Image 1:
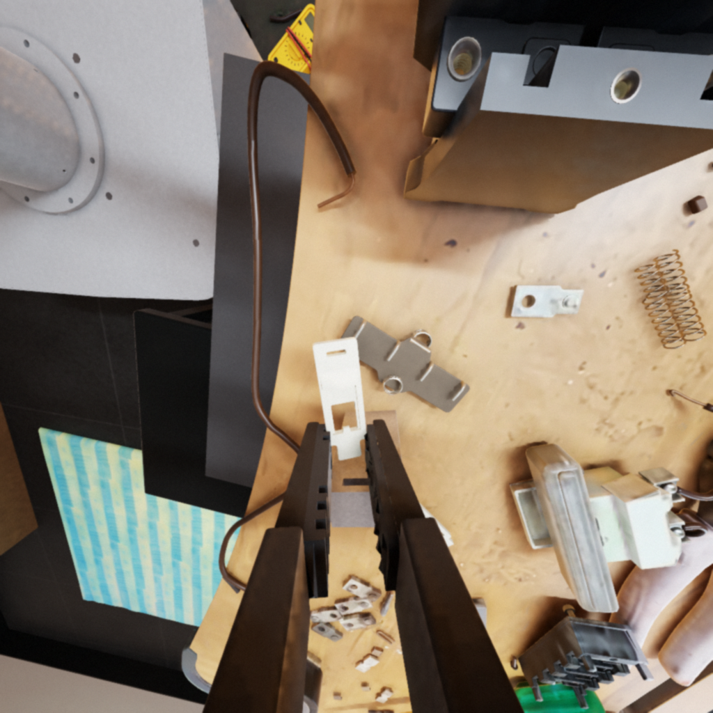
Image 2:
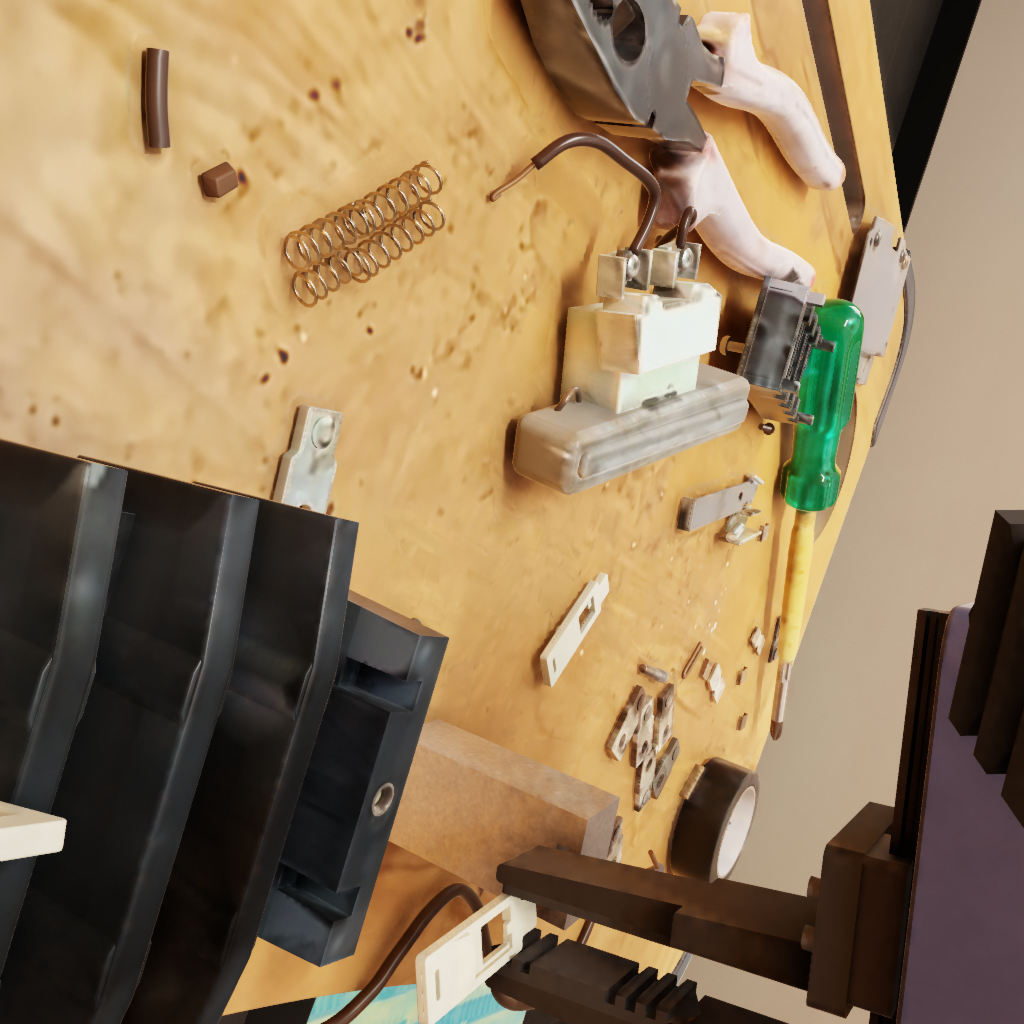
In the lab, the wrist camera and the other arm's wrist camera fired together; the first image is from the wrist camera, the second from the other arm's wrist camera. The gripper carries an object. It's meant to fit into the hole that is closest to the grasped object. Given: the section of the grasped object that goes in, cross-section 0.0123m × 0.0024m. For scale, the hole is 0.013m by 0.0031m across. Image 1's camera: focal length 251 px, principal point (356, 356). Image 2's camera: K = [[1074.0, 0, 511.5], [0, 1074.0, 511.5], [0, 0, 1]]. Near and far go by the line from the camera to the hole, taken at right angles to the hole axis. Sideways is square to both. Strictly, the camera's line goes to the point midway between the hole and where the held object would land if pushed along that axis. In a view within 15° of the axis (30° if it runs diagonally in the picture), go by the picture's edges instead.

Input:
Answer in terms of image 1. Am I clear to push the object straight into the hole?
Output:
Not yet. Turn the object 16° clockwise, as seen from its tail end. Shift the object 2.7 mm right. Then slide it straight in.

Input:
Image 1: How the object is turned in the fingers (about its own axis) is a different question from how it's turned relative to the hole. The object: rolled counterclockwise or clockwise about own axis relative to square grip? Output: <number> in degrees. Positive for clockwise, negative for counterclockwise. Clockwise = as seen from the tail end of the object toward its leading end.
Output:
-7
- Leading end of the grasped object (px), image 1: (349, 456)
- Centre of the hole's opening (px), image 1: (361, 481)
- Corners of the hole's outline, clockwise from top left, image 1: (343, 478), (380, 477), (380, 485), (342, 485)
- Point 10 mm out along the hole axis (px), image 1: (358, 457)
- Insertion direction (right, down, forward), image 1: [0.10, 0.94, 0.31]
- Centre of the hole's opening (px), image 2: (557, 873)
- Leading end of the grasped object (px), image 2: (531, 906)
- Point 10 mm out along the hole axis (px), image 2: (534, 891)
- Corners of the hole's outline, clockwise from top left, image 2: (557, 843), (569, 849), (557, 904), (545, 898)
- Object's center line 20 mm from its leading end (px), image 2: (480, 946)
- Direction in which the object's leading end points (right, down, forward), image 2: [0.50, -0.06, 0.86]
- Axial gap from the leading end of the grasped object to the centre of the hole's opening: 11.3 mm
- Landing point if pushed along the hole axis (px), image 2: (557, 886)
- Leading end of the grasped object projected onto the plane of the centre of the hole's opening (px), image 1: (353, 483)

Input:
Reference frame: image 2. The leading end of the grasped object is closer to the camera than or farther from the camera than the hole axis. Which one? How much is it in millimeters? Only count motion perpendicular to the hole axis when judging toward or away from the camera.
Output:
1.8 mm farther

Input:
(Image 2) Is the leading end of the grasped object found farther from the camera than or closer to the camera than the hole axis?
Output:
Farther
